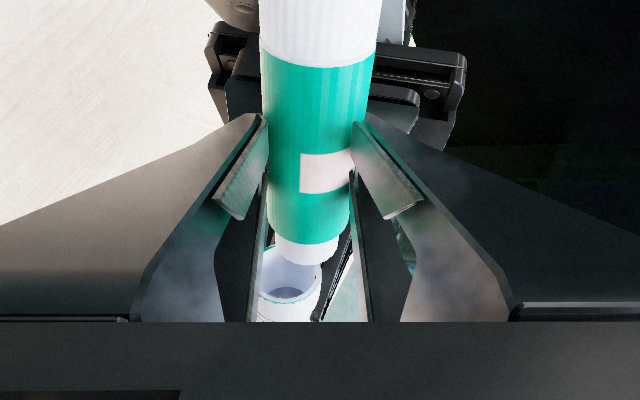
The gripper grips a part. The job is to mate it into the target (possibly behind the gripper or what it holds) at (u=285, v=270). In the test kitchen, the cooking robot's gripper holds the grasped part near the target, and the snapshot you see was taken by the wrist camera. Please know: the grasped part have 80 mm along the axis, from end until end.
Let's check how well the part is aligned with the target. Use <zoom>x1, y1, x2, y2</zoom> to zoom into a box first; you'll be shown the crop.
<zoom>180, 30, 480, 330</zoom>
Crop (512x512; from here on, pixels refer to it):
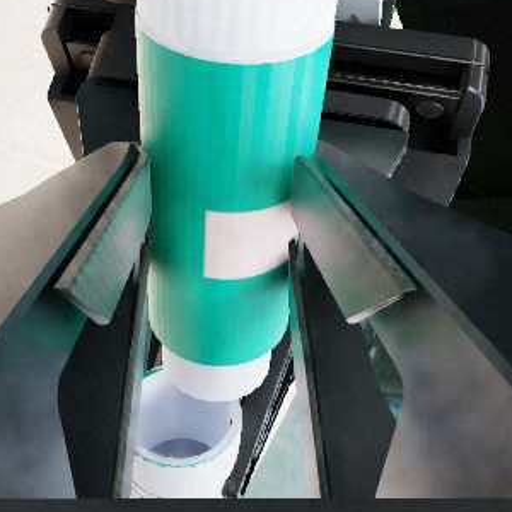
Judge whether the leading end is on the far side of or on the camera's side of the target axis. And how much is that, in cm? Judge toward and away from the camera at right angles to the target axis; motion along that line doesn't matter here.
Far side, 0.2 cm
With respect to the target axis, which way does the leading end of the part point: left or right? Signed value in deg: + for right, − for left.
0
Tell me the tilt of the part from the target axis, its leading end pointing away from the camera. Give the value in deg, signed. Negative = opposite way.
-1
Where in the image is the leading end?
(216, 357)
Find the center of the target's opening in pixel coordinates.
(179, 411)
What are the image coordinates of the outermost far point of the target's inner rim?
(181, 367)
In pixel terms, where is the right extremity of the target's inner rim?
(233, 411)
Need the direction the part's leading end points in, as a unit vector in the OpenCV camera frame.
[-0.06, 0.70, 0.72]
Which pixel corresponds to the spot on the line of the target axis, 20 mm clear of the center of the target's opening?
(178, 347)
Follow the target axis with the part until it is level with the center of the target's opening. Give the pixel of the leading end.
(214, 403)
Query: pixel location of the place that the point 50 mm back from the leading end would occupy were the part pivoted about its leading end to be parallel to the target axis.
(227, 129)
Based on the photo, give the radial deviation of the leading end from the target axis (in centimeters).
0.7 cm
